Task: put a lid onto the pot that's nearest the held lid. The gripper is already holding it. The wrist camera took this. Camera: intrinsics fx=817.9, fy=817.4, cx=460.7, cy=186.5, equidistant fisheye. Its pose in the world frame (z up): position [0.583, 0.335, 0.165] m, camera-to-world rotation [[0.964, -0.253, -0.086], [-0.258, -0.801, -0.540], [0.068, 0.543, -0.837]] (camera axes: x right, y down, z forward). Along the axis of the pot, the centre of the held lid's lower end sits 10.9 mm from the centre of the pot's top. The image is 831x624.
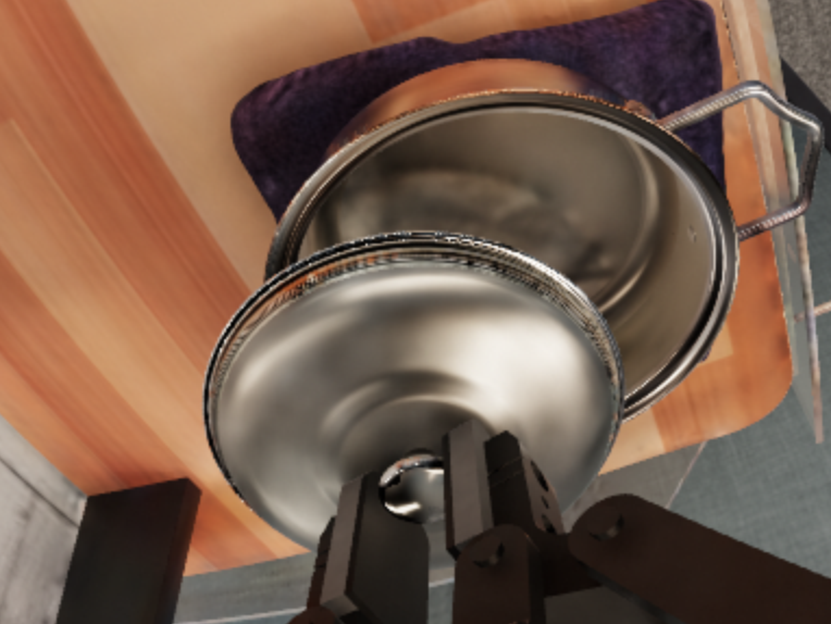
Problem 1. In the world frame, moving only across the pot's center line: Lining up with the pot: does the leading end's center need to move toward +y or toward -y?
+y
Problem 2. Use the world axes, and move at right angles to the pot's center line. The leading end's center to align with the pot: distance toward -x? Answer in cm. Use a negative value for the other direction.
-2.49
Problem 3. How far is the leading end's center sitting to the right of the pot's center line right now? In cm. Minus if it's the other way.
-2.10
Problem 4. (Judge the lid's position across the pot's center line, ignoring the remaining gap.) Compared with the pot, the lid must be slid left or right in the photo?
Right
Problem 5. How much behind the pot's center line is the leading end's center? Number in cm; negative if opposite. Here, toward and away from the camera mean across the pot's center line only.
2.21
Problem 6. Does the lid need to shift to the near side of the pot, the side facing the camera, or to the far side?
near
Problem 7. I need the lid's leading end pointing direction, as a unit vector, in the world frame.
[-0.08, -0.17, -0.98]
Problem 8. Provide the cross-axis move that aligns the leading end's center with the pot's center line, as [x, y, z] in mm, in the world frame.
[24.9, 17.6, 0.0]
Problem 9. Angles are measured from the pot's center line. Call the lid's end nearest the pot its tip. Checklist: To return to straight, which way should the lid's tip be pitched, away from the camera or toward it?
The tip should be pitched 10.6° toward the camera.
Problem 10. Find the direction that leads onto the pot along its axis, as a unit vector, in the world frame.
[0.00, 0.00, -1.00]
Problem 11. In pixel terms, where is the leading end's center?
[416, 423]
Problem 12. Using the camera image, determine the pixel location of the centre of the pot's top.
[506, 303]
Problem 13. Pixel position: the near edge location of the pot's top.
[496, 92]
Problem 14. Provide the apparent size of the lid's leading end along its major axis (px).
422 px
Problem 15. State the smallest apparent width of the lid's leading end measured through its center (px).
332 px
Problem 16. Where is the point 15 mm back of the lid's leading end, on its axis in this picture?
[420, 469]
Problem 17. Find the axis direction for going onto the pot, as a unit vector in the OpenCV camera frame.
[-0.07, -0.54, 0.84]
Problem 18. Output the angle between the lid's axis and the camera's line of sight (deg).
38.7°
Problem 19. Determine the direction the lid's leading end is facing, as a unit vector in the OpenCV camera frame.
[-0.10, -0.37, 0.92]
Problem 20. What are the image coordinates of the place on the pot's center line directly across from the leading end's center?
[512, 339]
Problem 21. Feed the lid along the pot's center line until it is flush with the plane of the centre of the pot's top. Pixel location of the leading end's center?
[414, 386]
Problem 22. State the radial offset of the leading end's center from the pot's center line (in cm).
3.05 cm
